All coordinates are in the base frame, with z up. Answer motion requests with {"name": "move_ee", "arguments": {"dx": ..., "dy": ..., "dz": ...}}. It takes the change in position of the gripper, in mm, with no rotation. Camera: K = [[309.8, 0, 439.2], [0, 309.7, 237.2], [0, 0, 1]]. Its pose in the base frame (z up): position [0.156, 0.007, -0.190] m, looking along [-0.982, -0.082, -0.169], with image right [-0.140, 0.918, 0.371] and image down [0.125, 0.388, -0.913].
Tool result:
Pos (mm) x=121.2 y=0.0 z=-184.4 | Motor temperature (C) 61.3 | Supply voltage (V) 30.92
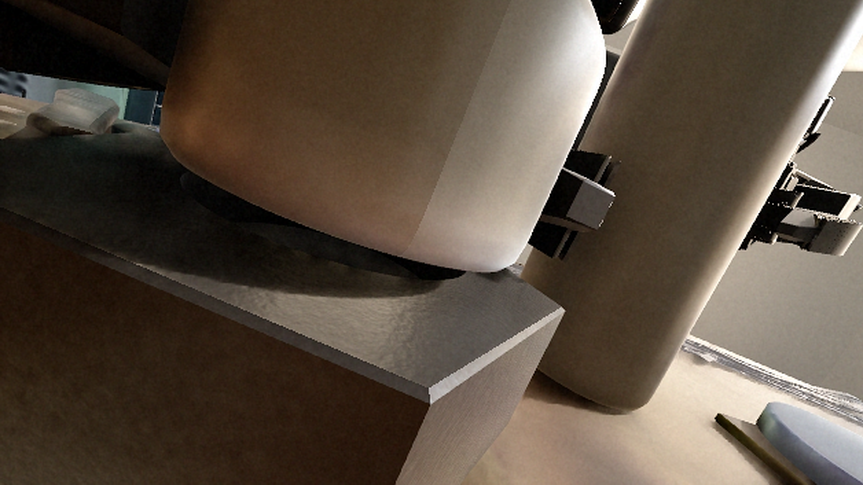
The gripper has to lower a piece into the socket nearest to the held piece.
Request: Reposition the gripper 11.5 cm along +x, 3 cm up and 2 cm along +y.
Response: {"name": "move_ee", "arguments": {"dx": 115.0, "dy": 20.0, "dz": 30.0}}

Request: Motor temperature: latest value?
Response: 61.3 C
